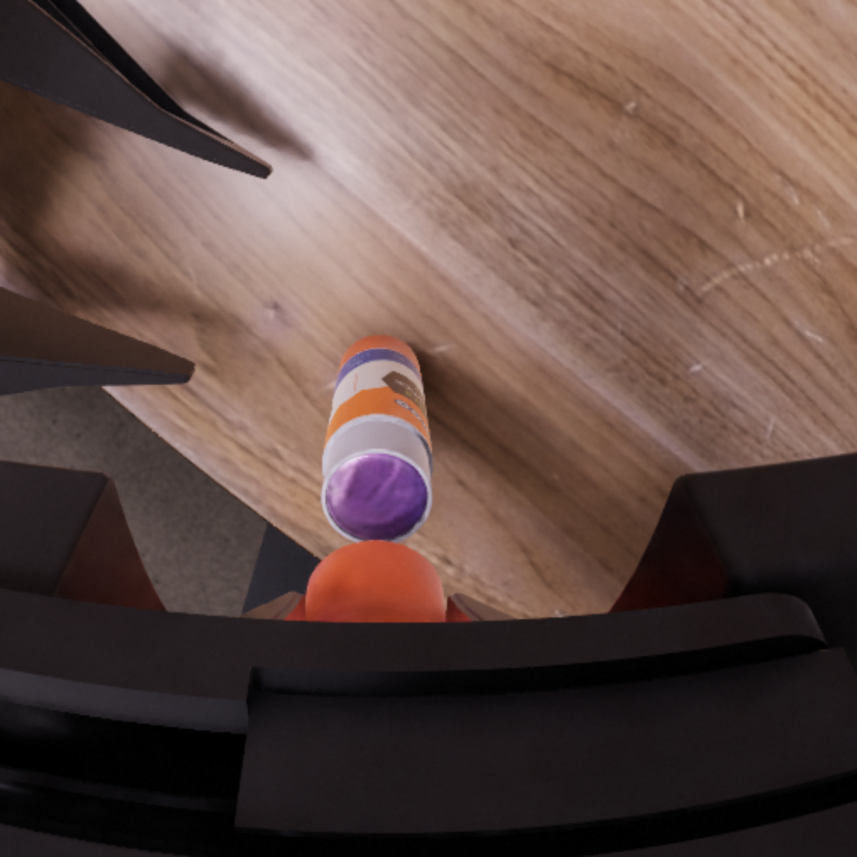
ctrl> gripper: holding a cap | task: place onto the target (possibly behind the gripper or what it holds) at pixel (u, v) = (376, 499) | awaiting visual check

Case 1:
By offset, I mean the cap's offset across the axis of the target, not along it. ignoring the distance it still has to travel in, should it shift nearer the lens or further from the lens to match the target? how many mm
nearer the lens, 11.0 mm
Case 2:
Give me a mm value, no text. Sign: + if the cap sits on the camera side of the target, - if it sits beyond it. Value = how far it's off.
-11.0
